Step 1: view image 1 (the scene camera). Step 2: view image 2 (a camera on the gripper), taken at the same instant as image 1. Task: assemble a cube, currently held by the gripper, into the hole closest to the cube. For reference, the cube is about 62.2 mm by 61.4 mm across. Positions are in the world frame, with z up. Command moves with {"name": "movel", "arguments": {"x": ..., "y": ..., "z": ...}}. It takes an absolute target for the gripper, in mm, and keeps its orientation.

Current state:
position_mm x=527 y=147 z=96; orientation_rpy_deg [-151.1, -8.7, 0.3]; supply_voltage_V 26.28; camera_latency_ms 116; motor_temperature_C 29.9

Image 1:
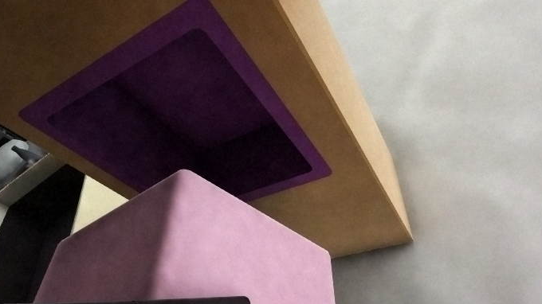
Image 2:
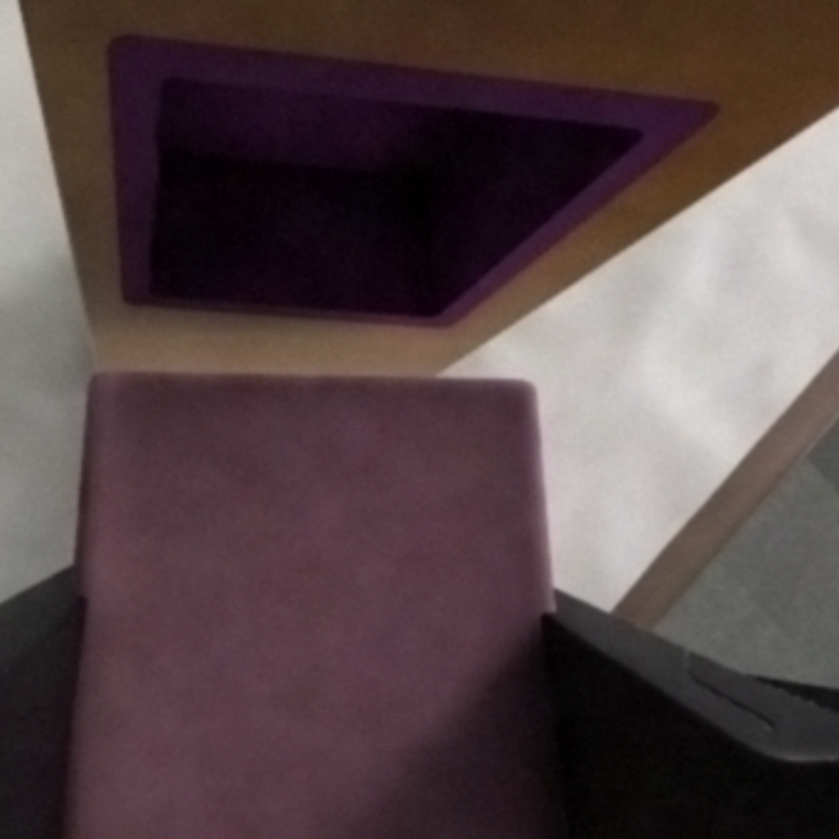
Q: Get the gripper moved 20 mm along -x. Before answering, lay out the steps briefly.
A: Now at x=527 y=147 z=96
Move by x=-20 y=0 z=0
x: 527 - 20 = 507
y: 147 + 0 = 147
z: 96 + 0 = 96
So: {"name": "movel", "arguments": {"x": 507, "y": 147, "z": 96}}
